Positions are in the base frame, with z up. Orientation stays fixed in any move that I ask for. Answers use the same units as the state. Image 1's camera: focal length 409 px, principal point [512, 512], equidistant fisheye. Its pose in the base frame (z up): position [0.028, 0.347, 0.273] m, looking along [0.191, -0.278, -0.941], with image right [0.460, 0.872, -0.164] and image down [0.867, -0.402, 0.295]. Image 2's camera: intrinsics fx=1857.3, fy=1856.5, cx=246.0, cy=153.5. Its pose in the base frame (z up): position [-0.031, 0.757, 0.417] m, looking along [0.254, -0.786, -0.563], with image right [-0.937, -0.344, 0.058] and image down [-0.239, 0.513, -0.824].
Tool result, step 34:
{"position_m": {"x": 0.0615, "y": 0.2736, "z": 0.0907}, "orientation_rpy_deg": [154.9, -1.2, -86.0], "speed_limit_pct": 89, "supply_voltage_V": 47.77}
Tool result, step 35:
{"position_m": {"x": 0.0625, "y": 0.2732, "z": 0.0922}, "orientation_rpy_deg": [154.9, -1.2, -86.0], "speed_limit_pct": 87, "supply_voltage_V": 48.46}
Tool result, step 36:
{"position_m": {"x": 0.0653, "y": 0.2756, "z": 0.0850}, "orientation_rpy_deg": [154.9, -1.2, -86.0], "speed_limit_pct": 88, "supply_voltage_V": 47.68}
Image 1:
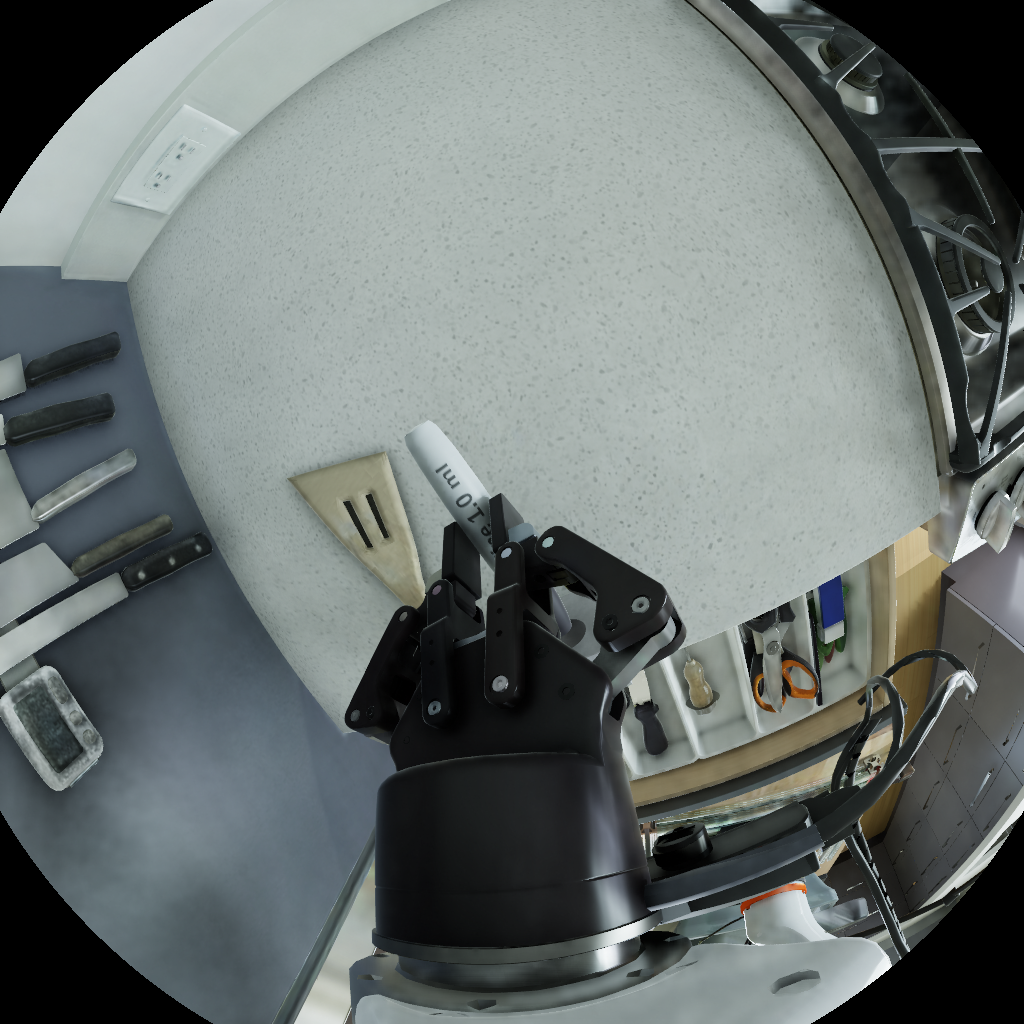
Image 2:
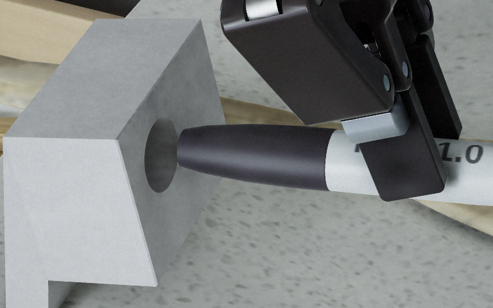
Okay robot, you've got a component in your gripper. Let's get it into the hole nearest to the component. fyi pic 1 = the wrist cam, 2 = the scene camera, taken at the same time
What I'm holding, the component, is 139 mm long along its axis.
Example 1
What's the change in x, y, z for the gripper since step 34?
{"x": 0.0038, "y": 0.0020, "z": -0.0057}
